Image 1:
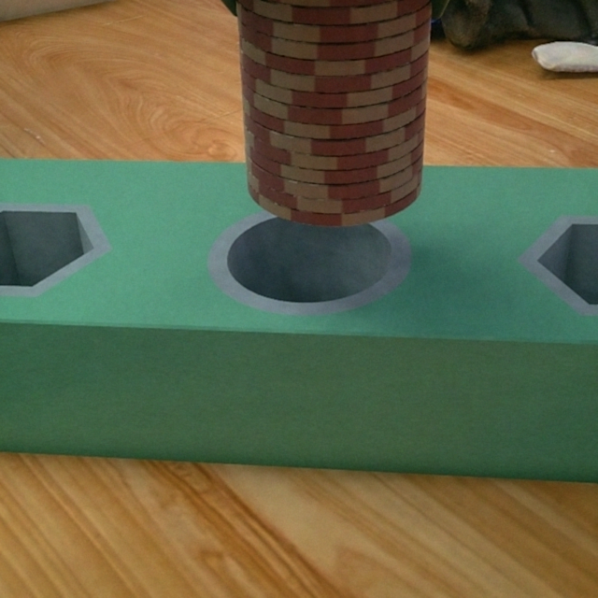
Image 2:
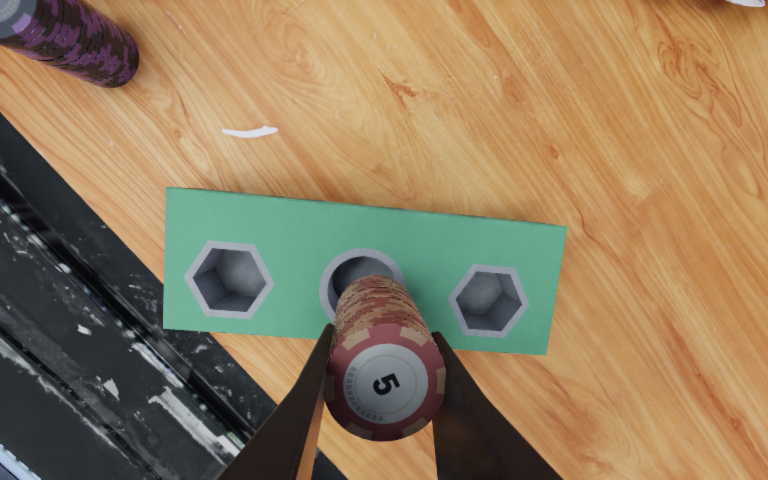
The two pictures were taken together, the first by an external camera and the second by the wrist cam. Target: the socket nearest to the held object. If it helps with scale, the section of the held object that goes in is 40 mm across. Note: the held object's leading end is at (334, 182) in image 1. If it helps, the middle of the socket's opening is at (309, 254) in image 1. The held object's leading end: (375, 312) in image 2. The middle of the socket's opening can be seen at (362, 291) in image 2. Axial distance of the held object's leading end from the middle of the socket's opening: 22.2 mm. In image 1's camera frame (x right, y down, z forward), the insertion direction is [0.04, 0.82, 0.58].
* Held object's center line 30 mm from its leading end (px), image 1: (334, 54)
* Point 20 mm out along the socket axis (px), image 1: (306, 181)
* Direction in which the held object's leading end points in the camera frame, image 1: [0.02, 0.82, 0.57]
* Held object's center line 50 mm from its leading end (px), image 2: (382, 359)
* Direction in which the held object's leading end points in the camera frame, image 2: [-0.07, -0.12, 0.99]
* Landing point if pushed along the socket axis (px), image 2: (374, 299)
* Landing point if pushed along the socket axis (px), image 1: (336, 264)

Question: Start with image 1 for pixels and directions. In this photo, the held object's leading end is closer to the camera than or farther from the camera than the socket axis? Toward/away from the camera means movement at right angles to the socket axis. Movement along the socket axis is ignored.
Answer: Closer

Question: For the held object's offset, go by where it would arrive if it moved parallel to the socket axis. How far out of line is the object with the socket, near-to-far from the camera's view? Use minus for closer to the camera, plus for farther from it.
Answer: -5.0 mm

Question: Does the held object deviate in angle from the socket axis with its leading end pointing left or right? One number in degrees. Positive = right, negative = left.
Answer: -1

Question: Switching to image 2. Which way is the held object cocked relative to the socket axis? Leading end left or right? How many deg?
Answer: Left, 1 deg

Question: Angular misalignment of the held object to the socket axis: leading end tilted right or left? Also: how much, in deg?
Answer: Left, 1 deg
